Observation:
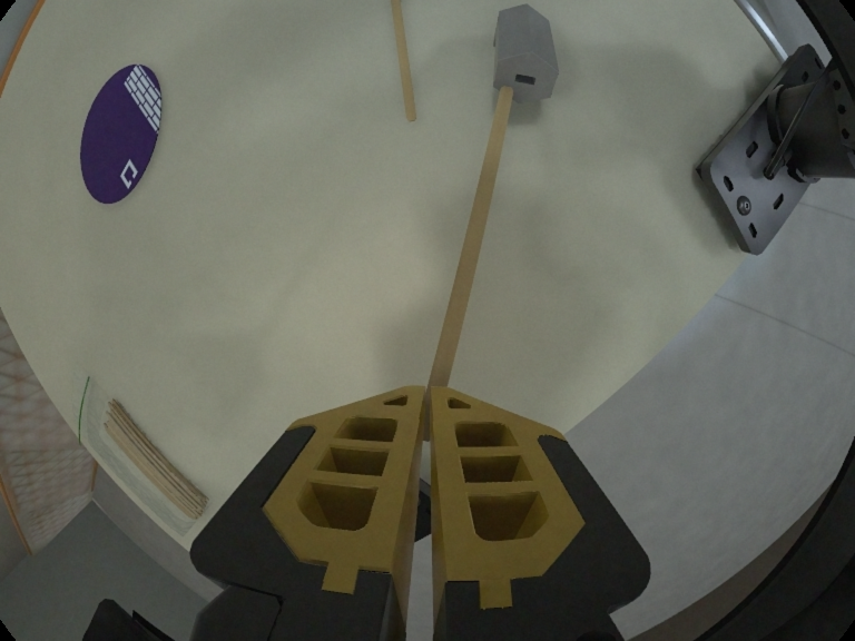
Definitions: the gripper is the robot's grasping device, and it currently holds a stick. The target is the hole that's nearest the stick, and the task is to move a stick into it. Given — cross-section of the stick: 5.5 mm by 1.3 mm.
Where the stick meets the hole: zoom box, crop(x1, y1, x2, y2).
crop(440, 30, 560, 150)
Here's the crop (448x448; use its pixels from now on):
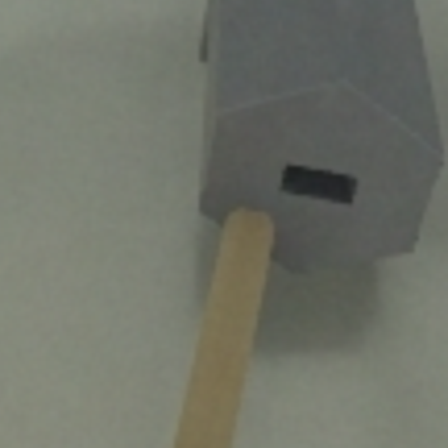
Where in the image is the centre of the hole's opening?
[319, 184]
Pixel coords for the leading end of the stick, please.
[252, 215]
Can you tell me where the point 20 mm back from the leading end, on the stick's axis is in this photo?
[228, 326]
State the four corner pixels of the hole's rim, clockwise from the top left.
[285, 163], [359, 177], [351, 205], [279, 191]
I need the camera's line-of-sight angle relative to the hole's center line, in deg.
34.4
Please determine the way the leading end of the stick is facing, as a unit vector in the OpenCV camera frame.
[0.25, -0.95, 0.21]
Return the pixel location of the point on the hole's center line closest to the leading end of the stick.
[319, 194]
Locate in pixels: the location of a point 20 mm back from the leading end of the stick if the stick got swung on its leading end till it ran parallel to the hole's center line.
[250, 322]
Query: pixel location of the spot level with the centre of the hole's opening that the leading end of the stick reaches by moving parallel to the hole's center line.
[252, 205]
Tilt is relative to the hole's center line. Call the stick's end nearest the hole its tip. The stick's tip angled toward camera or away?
toward
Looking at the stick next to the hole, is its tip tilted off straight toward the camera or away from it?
Its tip is tilted off toward the camera.
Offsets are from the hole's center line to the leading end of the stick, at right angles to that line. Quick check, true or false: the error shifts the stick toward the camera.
False
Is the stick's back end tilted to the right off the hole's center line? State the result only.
No
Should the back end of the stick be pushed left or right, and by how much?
Right, 6.6°
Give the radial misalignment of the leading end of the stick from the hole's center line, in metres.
0.0083
